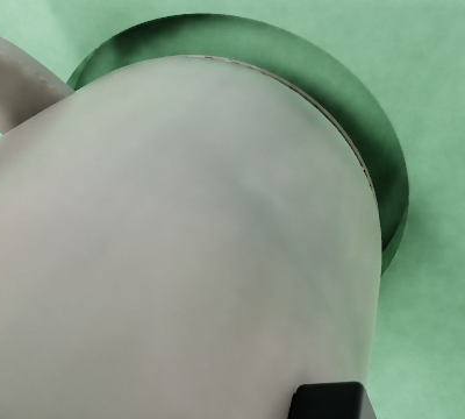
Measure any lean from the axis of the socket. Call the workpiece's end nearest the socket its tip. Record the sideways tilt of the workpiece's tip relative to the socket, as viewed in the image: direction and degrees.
Right, 4°
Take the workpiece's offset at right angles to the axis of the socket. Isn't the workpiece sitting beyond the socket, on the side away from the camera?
Yes
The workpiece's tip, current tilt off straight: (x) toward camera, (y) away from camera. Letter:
y
